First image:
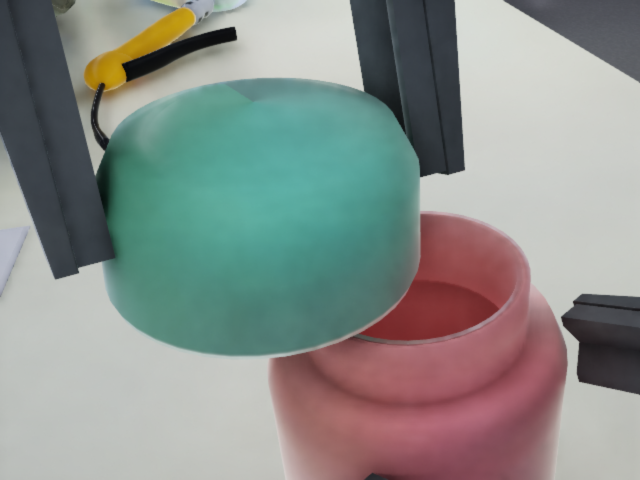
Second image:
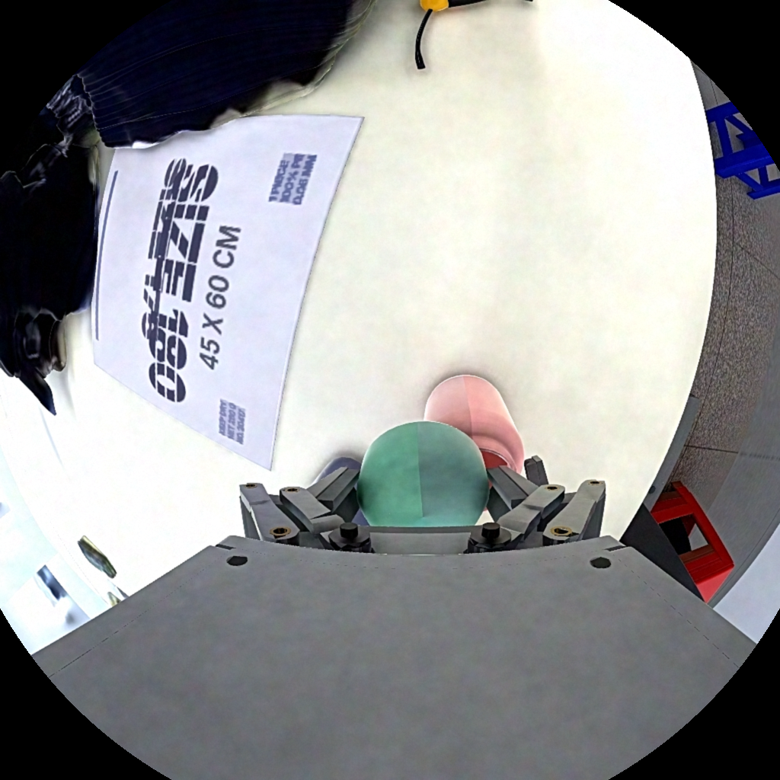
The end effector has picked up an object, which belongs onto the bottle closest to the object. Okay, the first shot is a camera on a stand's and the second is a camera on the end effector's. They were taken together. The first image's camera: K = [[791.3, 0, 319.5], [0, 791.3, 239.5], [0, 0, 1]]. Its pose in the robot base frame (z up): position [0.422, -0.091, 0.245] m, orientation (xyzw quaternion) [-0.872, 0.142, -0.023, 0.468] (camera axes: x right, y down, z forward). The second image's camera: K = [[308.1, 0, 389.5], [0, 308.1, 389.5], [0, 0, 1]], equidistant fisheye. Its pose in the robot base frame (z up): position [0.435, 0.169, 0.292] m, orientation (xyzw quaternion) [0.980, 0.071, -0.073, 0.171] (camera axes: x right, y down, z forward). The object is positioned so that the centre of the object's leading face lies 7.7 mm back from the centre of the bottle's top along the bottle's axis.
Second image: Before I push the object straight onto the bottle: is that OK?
Not yet. Swing the object's rear end 4.5° left, pivoting on its leading end. Move the object 3.2 cm right and 1.4 cm away from the camera. Then guide it straight on.
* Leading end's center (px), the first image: x=265, y=263
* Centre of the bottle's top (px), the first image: x=412, y=272
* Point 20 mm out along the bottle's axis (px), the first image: x=409, y=202
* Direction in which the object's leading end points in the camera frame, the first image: [0.02, 0.85, 0.53]
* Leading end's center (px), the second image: x=422, y=472
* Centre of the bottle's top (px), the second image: x=473, y=482
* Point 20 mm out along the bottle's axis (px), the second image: x=476, y=502
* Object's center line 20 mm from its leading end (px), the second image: x=423, y=492
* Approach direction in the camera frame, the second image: [0.17, -0.32, 0.93]
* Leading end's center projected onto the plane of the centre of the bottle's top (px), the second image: x=423, y=465
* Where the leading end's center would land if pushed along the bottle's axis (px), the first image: x=269, y=288

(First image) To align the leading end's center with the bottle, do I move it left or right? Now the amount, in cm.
3.5 cm right

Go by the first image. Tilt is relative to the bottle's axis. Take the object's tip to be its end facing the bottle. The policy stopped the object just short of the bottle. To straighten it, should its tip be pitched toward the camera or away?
Its tip should be pitched away from the camera.
